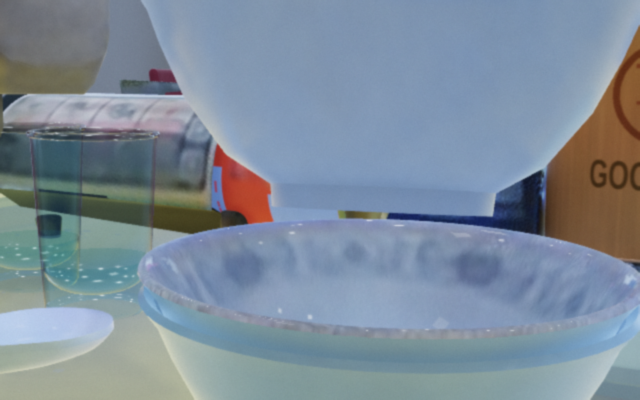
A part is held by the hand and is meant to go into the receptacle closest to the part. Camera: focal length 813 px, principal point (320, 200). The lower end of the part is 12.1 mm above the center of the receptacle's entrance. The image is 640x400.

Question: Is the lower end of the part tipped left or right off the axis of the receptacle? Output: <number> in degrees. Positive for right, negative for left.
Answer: -1
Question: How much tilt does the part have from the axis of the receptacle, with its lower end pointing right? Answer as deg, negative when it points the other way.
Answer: -1
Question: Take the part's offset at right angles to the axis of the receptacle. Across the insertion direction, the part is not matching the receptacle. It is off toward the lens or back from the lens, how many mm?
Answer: Toward the lens, 6 mm.
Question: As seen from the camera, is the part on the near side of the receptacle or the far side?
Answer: near
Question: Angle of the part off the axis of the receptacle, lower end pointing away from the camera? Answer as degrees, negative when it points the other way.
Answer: -8
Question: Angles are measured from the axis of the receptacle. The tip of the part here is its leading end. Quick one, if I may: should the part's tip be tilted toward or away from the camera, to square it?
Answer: Away
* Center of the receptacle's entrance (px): (385, 258)
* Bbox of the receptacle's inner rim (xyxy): [149, 220, 632, 327]
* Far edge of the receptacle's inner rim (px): (386, 220)
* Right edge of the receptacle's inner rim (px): (629, 266)
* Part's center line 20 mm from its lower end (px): (385, 122)
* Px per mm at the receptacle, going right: 4.3
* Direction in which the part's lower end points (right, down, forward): [-0.05, 1.00, 0.00]
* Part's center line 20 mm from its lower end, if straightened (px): (383, 121)
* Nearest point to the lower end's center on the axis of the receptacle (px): (387, 207)
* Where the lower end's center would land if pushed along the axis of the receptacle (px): (379, 263)
